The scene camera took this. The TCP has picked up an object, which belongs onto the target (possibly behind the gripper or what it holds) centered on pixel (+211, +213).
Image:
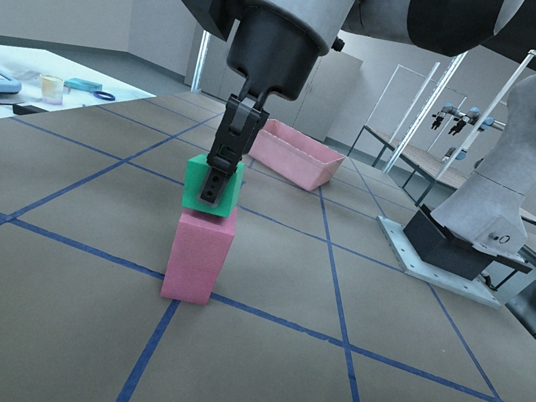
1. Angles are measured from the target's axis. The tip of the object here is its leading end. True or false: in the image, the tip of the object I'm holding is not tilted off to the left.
True

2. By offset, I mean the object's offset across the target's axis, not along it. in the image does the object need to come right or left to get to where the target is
right

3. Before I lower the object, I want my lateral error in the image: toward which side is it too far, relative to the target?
The left.

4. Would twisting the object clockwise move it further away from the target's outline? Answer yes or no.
Yes

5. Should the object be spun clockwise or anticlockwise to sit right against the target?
anticlockwise

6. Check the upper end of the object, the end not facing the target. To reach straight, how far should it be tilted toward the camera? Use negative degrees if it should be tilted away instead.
9°

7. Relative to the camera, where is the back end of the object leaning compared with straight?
Away from the camera

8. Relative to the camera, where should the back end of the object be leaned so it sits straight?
Toward the camera
